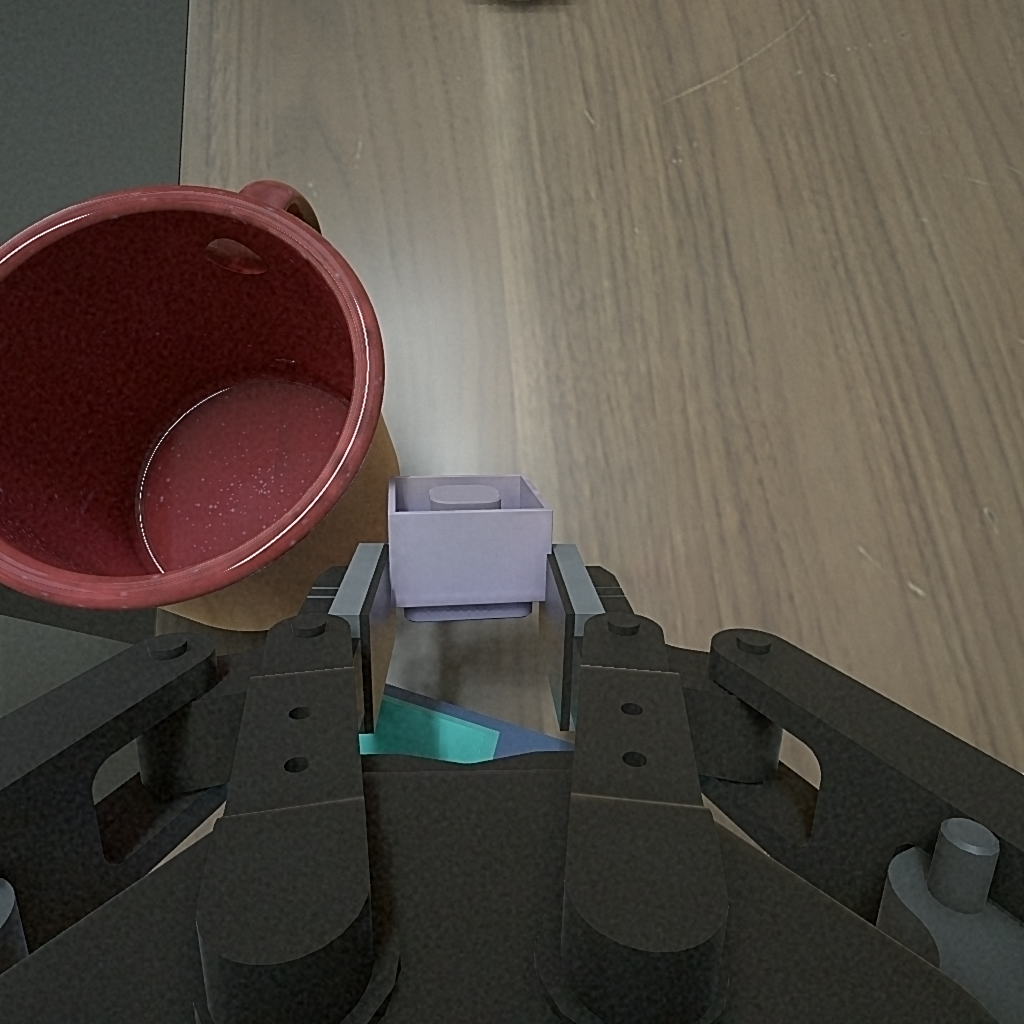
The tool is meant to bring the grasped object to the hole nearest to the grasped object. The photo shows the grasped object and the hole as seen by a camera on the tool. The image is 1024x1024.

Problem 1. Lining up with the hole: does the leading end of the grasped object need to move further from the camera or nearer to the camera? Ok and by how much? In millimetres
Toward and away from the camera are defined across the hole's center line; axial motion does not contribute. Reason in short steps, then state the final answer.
Leading end at [464, 596], hole at [402, 739]
Gap along the axis ≈ 31.1 mm
Pushed straight in, it lands at [426, 725]
Its miss has a component of 20.7 px further from the camera
Scale that way ≈ 2.01 px/mm
Offset = 20.7 / 2.01 = 10.3 mm
Answer: nearer, 10.3 mm
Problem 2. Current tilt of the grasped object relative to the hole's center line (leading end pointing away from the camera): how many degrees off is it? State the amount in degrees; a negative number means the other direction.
9
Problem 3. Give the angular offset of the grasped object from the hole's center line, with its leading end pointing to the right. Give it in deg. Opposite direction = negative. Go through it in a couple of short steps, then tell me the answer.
Leading end at [464, 596]
20 mm back along its center line: [464, 509]
If it were straight, that would be at [489, 509]
The difference has a component of 24.4 px to the left
At about 4.63 px/mm, that's 24.4 / 4.63 = 5.3 mm
Its tail end leans asin(5.3 / 20) = 15° that way, so its leading end points to the right
Answer: 15
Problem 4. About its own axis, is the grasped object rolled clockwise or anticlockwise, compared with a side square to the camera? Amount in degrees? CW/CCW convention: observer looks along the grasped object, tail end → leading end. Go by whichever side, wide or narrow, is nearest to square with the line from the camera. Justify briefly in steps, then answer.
Across its leading end, its midline runs from [403, 598] to [523, 593]
Square to the camera, that would run from [403, 596] to [524, 595]
So it's rolled about 5° anticlockwise
Answer: anticlockwise, 5 degrees
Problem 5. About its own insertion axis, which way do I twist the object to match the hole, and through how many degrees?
Clockwise, through 16 degrees.
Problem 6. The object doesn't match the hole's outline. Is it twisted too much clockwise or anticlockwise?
anticlockwise
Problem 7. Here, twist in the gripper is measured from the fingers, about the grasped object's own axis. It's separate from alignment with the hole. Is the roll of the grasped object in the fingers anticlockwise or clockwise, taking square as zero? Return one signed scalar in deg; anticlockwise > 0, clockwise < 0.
6
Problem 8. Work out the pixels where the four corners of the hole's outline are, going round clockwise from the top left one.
[353, 690], [485, 733], [464, 801], [301, 748]
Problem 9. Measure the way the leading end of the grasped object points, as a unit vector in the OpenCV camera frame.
[-0.02, 0.96, 0.27]
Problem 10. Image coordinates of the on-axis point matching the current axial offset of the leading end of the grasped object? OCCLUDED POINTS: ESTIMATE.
[442, 602]
